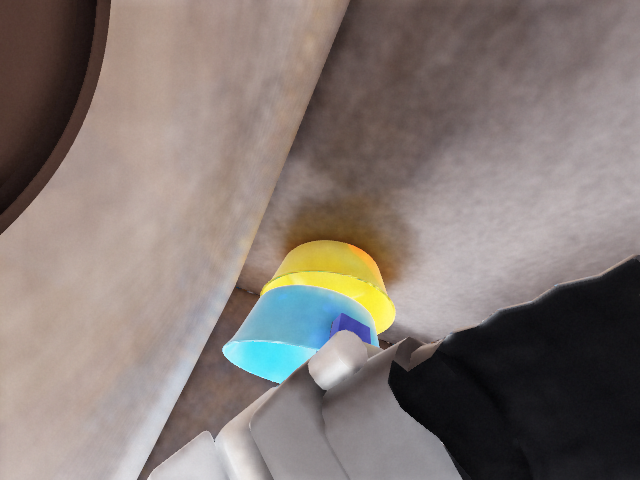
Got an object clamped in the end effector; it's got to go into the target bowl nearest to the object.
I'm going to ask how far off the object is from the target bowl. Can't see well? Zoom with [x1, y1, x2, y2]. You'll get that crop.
[180, 210, 450, 480]
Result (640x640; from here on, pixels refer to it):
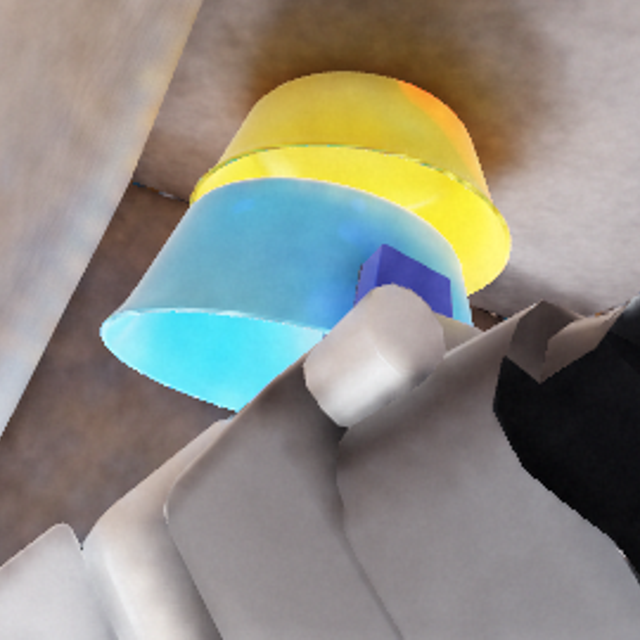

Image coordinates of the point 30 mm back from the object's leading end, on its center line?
(303, 335)

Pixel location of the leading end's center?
(321, 246)

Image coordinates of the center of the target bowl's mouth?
(344, 242)

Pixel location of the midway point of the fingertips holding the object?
(387, 291)

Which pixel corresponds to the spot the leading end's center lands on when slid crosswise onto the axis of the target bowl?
(342, 257)

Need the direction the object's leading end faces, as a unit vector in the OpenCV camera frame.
[0.18, -0.71, 0.68]

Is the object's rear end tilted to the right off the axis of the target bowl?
no

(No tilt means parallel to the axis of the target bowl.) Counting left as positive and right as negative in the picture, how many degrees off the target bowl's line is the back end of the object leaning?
3°

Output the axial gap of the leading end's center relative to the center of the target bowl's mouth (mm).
6.2 mm

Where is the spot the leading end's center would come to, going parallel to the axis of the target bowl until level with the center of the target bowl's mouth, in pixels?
(324, 231)

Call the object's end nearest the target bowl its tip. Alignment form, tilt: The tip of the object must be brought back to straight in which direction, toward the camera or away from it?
The tip must be brought back 3° away from the camera.

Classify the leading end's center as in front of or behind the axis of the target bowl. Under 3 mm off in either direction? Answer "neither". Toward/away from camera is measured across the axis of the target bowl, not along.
in front
